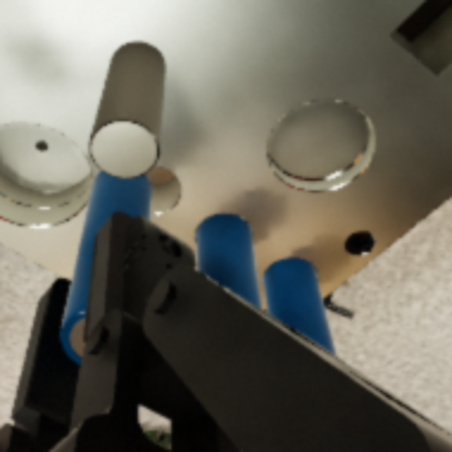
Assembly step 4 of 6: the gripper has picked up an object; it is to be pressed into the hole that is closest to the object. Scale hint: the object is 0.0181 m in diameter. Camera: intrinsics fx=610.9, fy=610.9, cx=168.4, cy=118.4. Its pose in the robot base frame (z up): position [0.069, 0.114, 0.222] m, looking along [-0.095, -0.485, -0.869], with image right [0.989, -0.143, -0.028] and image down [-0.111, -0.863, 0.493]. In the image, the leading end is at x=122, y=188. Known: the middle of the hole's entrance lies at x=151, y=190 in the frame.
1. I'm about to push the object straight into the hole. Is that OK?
Not yet. Swing the object's back end 6° farther from the camera, pivoting on its leading end. Move the object 9.0 mm right and 1.8 mm farther from the camera. Then guide it straight in.

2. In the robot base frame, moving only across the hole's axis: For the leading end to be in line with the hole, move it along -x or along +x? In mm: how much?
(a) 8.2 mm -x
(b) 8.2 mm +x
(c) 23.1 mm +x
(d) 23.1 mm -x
b

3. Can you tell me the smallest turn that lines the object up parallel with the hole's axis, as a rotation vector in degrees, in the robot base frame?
[6, -3, 0]

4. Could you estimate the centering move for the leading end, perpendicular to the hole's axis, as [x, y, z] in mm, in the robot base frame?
[8.2, -4.2, 0.0]

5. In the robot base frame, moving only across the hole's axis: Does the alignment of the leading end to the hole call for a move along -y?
Yes

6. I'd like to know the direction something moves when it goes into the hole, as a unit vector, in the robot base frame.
[0.00, 0.00, -1.00]
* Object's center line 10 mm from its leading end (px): x=119, y=205
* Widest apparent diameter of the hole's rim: 59 px
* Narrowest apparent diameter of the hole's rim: 47 px
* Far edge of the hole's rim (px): x=147, y=213
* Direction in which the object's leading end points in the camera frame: [0.00, -0.40, 0.92]
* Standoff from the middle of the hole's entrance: 3.1 mm
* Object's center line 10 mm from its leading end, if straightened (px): x=118, y=208
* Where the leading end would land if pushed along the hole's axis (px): x=123, y=182
